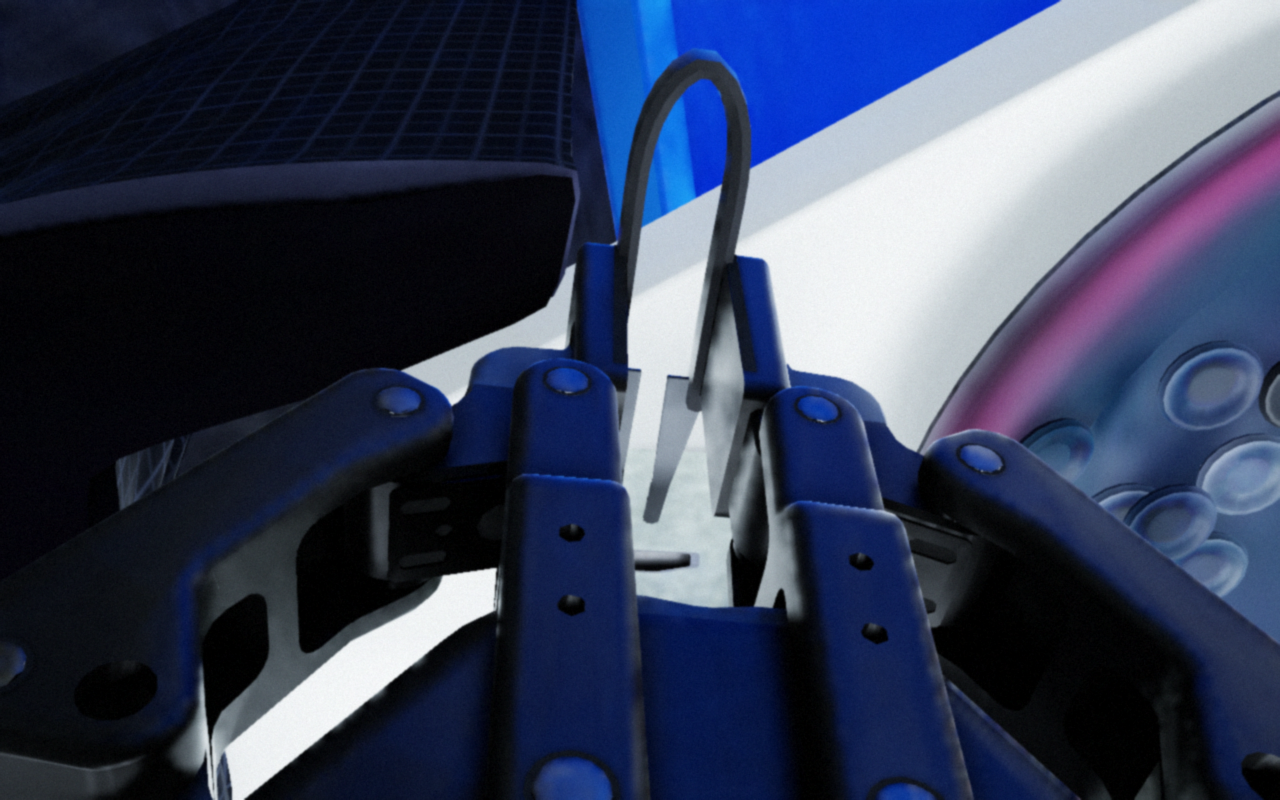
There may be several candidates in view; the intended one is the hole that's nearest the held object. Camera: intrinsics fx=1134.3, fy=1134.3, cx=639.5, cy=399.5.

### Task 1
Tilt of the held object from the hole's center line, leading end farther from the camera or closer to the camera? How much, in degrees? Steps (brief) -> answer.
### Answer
If it were straight, the held object would be seen about 52° from end-on
It's seen about 55° from end-on
Its tail end leans 55 - 52 = 3° farther from the camera, so its leading end points closer to the camera
=> closer, 3 degrees
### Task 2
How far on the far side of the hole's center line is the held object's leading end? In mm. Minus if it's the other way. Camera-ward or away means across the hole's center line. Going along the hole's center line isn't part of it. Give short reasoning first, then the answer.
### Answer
Leading end at [630, 519], hole at [641, 561]
Gap along the axis ≈ 10.3 mm
Pushed straight in, it lands at [630, 566]
Its miss has a component of 5.1 px closer to the camera
Scale that way ≈ 3.79 px/mm
Offset = 5.1 / 3.79 = 1.3 mm
=> -1.3
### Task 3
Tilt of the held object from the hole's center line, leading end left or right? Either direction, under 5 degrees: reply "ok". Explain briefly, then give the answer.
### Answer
Leading end at [630, 519]
50 mm back along its center line: [676, 241]
If it were straight, that would be at [632, 245]
The difference has a component of 43.6 px right
At about 6.87 px/mm, that's 43.6 / 6.87 = 6.3 mm
Its tail end leans asin(6.3 / 50) = 7° that way, so its leading end points left
=> left
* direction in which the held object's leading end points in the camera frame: [-0.14, 0.87, 0.48]
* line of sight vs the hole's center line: 50 degrees
